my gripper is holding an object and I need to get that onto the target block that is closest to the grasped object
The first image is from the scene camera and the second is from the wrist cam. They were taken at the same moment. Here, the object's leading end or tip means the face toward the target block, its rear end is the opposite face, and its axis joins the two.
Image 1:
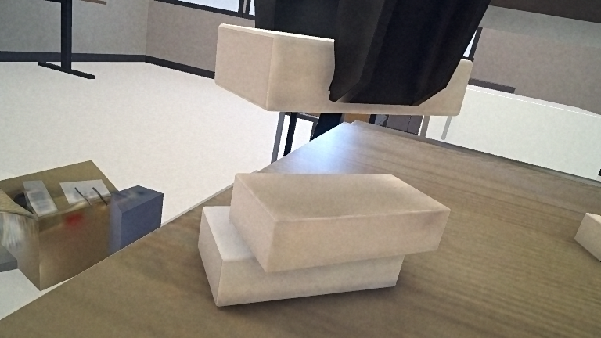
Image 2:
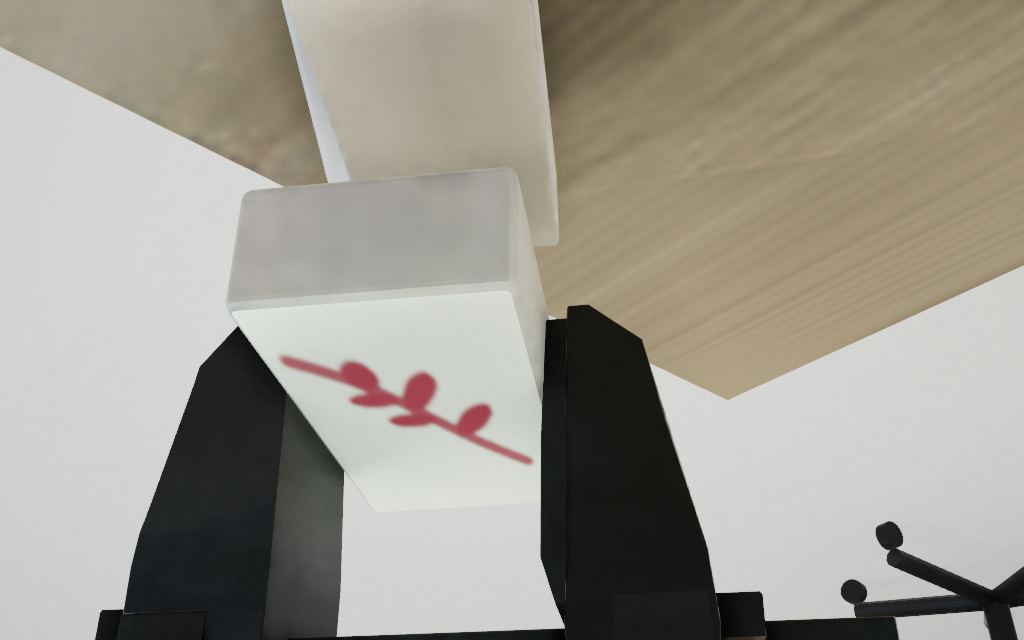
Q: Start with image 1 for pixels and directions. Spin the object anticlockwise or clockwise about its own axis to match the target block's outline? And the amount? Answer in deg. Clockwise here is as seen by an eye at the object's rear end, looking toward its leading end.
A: Clockwise, 2°

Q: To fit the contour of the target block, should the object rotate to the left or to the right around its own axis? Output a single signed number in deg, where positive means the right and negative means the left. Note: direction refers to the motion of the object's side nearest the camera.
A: -2

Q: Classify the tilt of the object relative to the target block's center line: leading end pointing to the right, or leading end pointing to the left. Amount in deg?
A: Right, 3°

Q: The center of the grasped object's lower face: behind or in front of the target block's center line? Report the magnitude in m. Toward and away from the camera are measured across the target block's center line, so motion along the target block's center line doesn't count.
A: In front, 0.0043 m

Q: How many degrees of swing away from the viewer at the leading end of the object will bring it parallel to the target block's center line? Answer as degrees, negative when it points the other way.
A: -1

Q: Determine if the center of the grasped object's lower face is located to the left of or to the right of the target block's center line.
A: Left

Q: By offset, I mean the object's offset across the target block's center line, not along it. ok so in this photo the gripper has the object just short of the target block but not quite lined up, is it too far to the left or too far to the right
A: too far to the left
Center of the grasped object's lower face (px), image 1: [341, 101]
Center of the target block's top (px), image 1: [346, 191]
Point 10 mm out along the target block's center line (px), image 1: [353, 159]
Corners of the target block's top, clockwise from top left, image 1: [233, 172], [390, 172], [453, 209], [276, 220]
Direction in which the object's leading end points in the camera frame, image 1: [-0.14, 0.93, 0.33]
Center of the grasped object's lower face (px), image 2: [433, 317]
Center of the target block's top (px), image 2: [436, 123]
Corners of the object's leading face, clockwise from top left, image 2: [237, 185], [516, 161], [570, 409], [378, 421]
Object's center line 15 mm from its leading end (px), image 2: [428, 423]
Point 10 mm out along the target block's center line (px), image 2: [433, 180]
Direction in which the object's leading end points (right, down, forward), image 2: [0.00, -0.87, 0.50]
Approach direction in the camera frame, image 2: [-0.01, -0.84, 0.54]
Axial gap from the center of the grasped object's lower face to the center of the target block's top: 0.0261 m
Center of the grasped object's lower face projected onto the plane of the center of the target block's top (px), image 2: [439, 164]
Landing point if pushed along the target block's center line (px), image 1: [321, 190]
